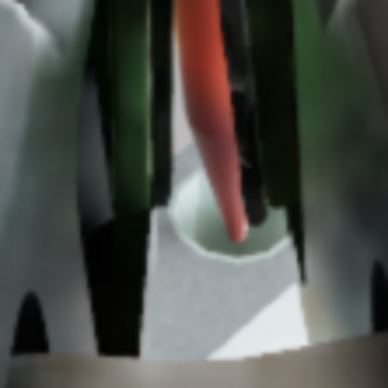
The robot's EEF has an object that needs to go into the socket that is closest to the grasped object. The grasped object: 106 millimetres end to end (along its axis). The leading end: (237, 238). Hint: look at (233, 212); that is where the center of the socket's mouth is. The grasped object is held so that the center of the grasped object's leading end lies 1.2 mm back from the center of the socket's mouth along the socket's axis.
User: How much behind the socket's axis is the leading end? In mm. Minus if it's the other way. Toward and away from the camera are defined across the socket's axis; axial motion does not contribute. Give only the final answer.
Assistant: -4.3
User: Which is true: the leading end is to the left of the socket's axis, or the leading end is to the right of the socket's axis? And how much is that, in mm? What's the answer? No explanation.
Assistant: 0.7 mm right
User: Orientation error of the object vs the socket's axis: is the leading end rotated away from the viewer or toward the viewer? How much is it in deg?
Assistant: 4° away
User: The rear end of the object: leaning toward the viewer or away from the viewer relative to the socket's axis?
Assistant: toward
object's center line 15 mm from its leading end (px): (227, 128)
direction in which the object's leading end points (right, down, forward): [0.08, 0.75, 0.66]
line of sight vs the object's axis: 39°
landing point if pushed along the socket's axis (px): (236, 247)
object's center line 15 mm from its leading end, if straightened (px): (253, 121)
